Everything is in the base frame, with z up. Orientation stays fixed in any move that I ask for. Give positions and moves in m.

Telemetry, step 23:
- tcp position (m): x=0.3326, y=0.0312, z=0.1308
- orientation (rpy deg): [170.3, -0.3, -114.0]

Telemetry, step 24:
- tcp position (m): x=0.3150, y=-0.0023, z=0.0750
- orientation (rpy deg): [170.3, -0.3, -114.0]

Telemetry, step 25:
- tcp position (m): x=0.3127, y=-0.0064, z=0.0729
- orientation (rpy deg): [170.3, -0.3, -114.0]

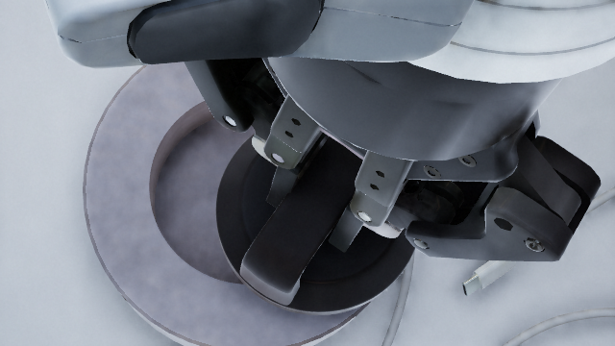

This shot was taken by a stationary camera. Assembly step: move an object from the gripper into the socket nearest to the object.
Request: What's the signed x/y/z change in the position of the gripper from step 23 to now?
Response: x=-0.0199, y=-0.0376, z=-0.0579
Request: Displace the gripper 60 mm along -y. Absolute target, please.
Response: x=0.3127, y=-0.0664, z=0.0729
